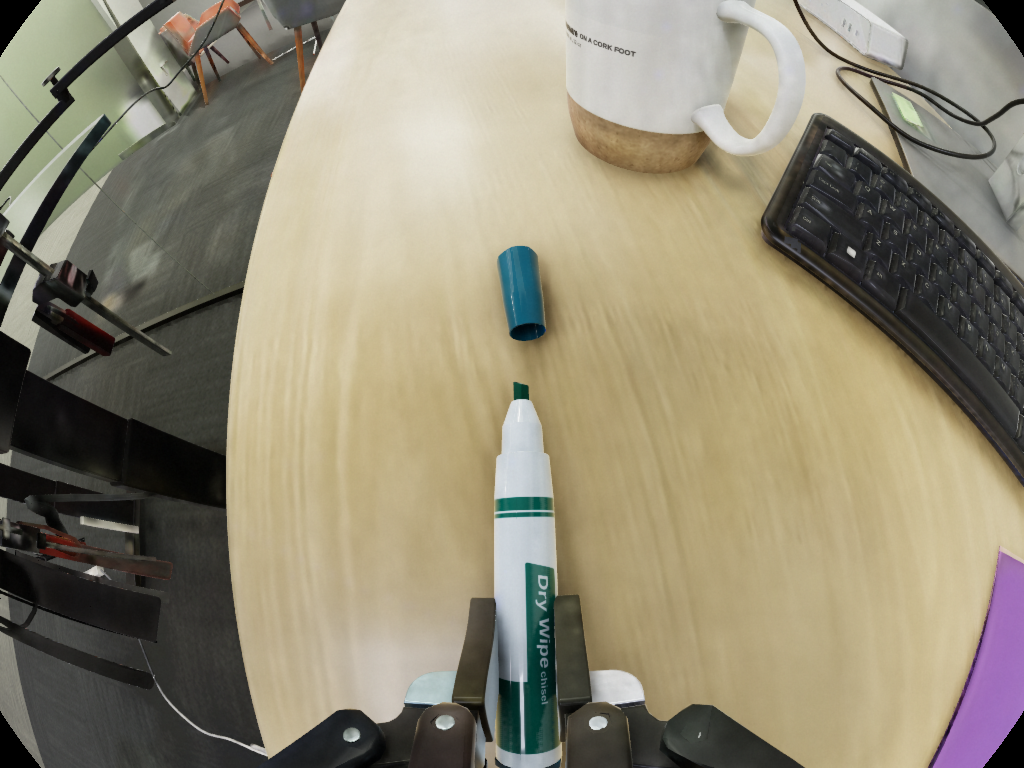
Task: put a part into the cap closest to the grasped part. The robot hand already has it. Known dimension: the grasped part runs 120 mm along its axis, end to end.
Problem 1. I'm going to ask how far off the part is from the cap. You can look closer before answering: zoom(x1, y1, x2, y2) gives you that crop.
zoom(360, 220, 630, 490)
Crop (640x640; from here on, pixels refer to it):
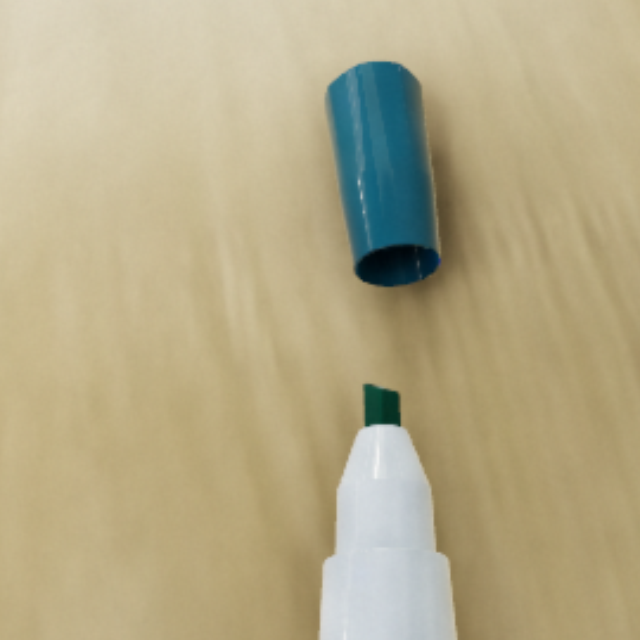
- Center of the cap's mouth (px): [397, 266]
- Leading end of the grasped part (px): [377, 380]
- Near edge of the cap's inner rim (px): [395, 245]
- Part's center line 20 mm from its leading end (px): [381, 527]
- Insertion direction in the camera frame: [-0.11, -0.92, 0.38]
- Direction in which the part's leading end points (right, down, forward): [-0.02, -0.93, 0.37]
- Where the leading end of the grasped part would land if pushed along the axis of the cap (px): [357, 219]
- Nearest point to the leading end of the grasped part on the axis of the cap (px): [418, 415]

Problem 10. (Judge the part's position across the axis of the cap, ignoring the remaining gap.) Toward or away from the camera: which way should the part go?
Away from the camera

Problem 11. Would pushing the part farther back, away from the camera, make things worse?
No

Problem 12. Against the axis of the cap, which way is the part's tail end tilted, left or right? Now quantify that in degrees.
5 degrees left

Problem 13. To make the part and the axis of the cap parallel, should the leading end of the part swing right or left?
Left

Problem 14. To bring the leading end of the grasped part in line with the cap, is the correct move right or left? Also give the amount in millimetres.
5 mm right

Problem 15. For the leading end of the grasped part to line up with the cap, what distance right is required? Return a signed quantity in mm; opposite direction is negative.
5
